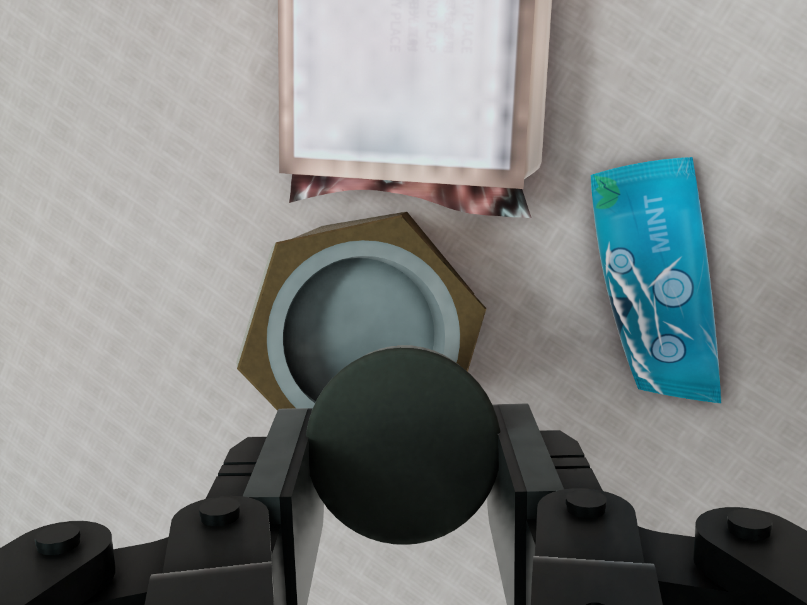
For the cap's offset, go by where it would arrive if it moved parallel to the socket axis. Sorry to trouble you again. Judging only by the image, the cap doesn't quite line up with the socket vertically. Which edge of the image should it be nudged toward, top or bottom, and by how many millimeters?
Top, 15 mm
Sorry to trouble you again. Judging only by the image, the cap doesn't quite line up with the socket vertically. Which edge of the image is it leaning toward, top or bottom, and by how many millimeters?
Bottom, 15 mm
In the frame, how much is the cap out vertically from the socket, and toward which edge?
15 mm, toward the bottom edge
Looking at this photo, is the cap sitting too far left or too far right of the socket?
It's sitting too far right.
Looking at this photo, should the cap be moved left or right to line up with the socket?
It should be moved left.
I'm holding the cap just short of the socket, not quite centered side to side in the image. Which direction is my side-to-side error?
Rightward.
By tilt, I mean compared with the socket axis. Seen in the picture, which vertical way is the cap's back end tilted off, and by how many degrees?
Up, 2°
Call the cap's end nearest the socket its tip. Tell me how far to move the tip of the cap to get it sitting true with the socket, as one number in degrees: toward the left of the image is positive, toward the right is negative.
11°
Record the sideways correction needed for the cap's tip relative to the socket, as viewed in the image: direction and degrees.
Left, 11°
